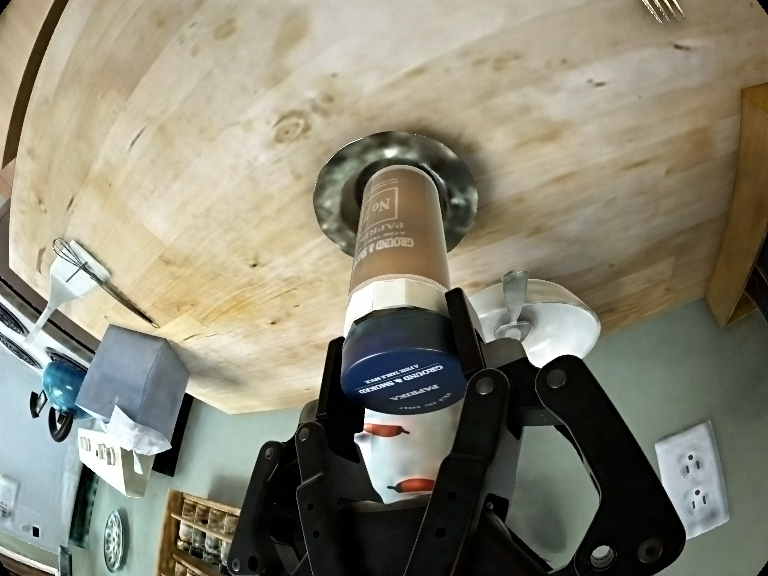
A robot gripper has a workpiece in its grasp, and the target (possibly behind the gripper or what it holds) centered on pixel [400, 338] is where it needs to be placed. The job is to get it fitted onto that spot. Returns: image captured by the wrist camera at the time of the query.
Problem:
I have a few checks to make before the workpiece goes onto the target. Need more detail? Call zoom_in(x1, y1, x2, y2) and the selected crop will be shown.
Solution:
zoom_in(300, 230, 530, 460)
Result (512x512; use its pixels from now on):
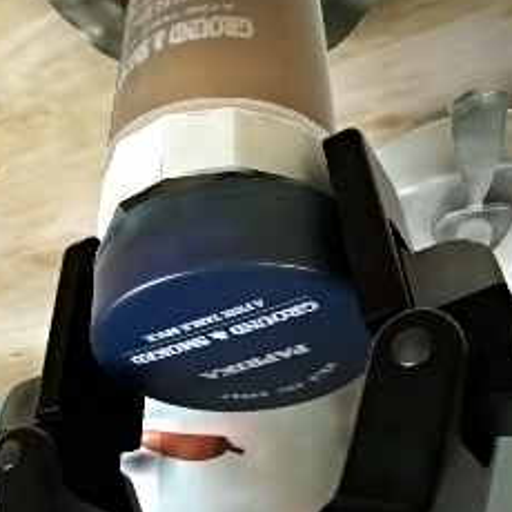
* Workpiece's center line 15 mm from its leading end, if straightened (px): [239, 351]
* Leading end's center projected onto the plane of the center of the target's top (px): [239, 247]
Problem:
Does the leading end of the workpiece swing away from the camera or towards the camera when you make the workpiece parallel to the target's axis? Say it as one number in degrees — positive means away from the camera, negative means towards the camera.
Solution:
-6
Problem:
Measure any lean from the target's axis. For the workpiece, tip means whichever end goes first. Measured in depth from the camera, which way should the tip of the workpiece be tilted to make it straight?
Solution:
Toward the camera
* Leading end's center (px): [239, 275]
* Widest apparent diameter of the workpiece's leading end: 288 px
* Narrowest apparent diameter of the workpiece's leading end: 167 px
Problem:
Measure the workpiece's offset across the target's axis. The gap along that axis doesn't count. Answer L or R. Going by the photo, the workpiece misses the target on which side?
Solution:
R
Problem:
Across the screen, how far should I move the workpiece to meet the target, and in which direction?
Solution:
3.0 mm to the left
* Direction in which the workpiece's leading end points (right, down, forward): [0.02, -0.69, 0.73]
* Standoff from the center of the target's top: 5.9 mm
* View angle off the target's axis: 58°
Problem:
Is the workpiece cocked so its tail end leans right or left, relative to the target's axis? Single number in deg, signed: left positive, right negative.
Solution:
-1
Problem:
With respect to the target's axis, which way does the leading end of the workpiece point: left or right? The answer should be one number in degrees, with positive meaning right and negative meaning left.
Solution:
-1
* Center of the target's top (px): [222, 242]
